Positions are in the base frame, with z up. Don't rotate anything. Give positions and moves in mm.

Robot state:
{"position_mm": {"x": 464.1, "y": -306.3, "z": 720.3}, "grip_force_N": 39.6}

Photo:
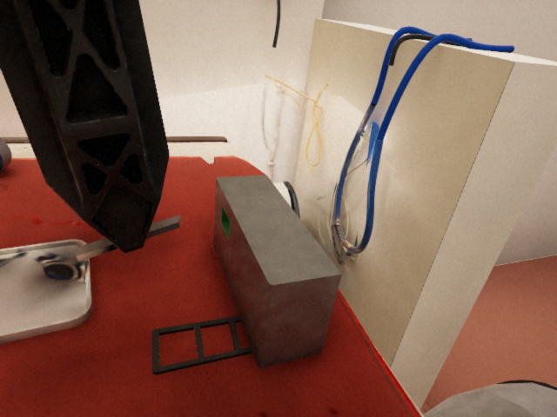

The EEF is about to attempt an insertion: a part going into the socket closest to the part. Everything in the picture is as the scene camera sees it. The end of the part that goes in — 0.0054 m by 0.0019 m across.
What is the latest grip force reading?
39.6 N

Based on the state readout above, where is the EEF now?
{"x": 464.1, "y": -306.3, "z": 720.3}

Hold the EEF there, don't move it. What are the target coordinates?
{"x": 464.1, "y": -306.3, "z": 720.3}
